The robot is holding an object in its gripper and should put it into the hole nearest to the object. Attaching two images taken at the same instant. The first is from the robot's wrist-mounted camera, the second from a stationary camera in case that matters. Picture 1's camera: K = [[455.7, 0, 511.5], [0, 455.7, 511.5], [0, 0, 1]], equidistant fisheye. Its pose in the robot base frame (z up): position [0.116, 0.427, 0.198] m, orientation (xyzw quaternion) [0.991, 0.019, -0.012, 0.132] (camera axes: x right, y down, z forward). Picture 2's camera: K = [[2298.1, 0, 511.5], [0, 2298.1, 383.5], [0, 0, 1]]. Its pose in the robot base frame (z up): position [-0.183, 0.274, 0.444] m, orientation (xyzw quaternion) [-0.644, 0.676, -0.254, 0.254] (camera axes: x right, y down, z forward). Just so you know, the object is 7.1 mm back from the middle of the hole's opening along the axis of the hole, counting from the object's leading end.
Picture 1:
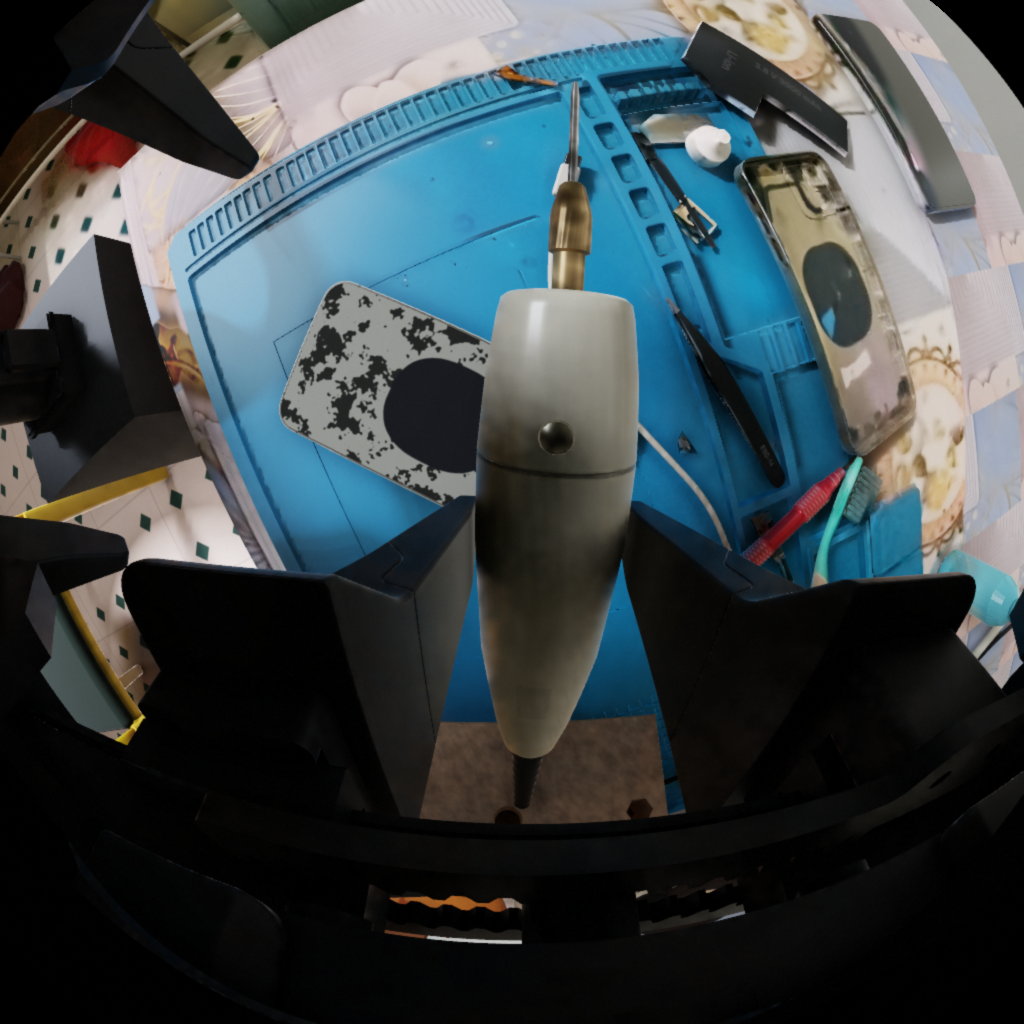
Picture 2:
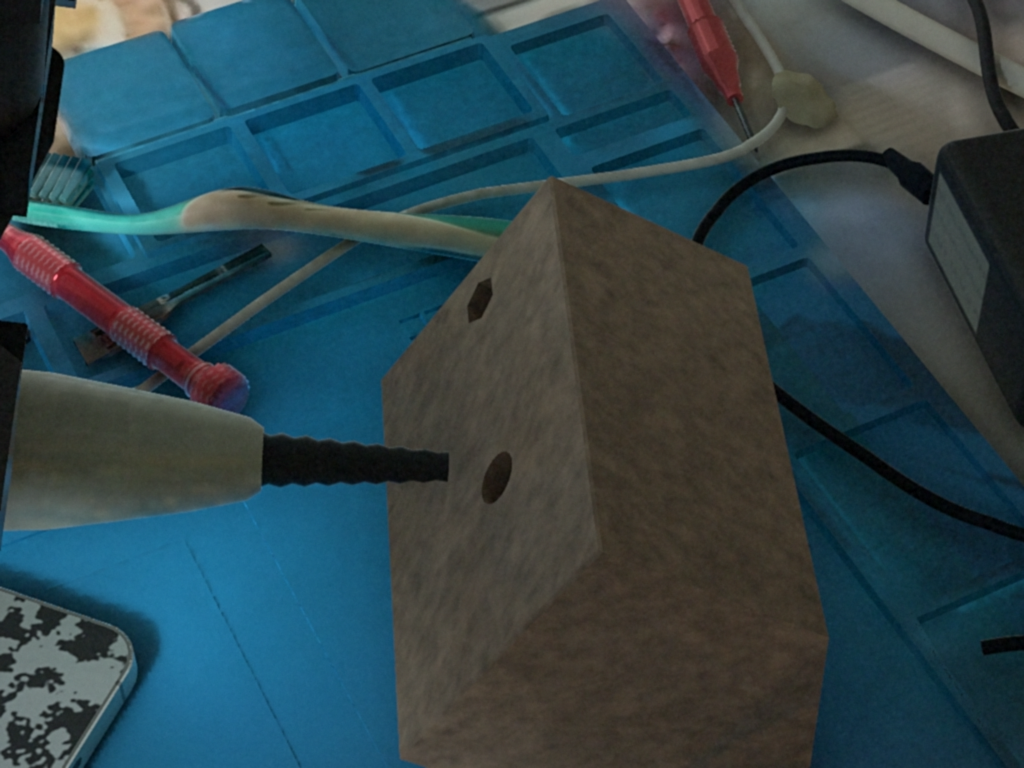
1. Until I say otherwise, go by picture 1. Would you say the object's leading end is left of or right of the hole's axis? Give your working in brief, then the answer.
Leading end at [521, 802], hole at [507, 819]
Gap along the axis ≈ 7.1 mm
Pushed straight in, it lands at [521, 803]
Its miss has a component of 13.6 px right
Scale that way ≈ 2.54 px/mm
Offset = 13.6 / 2.54 = 5.4 mm
Answer: Right
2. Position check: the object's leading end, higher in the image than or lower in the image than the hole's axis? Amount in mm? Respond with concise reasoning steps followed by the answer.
Leading end at [521, 802], hole at [507, 819]
Gap along the axis ≈ 7.1 mm
Pushed straight in, it lands at [521, 803]
Its miss has a component of 16.2 px up in the image
Scale that way ≈ 2.36 px/mm
Offset = 16.2 / 2.36 = 6.9 mm
Answer: Higher, 6.9 mm
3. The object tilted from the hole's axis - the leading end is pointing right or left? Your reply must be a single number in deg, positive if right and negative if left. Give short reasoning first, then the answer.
Leading end at [521, 802]
50 mm back along its center line: [531, 719]
If it were straight, that would be at [527, 790]
The difference has a component of 5.9 px right
At about 3.39 px/mm, that's 5.9 / 3.39 = 1.7 mm
Its rear end leans asin(1.7 / 50) = 2° that way, so its leading end points left
Answer: -2
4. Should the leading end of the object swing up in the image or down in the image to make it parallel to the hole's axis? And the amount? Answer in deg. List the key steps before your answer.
Leading end at [521, 802]
50 mm back along its center line: [531, 719]
If it were straight, that would be at [527, 790]
The difference has a component of 74.4 px up in the image
At about 3.18 px/mm, that's 74.4 / 3.18 = 23.4 mm
Its rear end leans asin(23.4 / 50) = 28° that way, so its leading end points down in the image
Answer: Up, 28 degrees
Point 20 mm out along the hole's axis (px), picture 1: [508, 818]
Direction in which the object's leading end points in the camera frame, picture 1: [-0.05, 0.93, 0.37]
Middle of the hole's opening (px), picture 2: [496, 477]
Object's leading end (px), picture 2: [448, 466]
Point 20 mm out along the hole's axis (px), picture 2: [413, 445]
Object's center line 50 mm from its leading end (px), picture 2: [203, 457]
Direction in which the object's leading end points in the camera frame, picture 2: [1.00, 0.04, 0.09]
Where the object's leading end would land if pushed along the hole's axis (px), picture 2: [477, 478]
